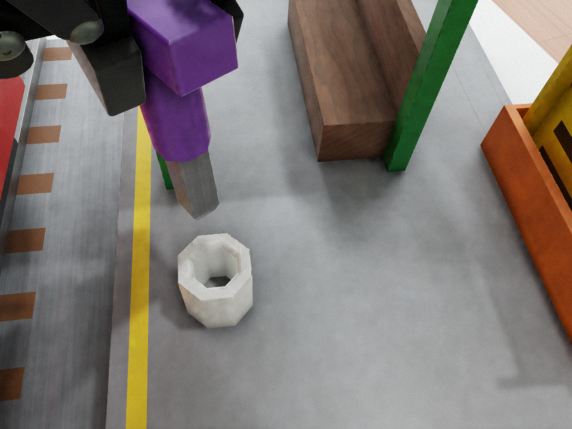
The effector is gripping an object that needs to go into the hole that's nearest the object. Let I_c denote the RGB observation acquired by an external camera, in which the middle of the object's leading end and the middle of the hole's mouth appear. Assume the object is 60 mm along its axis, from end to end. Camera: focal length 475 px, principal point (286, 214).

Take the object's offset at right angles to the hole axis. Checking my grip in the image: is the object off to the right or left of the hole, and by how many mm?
Left, 1.1 mm
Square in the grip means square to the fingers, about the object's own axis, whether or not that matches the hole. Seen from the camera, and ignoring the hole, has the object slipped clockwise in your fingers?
No
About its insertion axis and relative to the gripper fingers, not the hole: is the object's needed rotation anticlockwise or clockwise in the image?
clockwise
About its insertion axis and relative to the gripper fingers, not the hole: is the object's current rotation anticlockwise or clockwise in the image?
anticlockwise
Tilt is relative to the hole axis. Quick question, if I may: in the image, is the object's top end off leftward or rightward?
It is off 3° leftward.
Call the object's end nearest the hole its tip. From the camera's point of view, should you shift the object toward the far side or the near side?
The near side
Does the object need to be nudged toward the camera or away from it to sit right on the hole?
Toward it
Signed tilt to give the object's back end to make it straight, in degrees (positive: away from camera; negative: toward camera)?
-6°
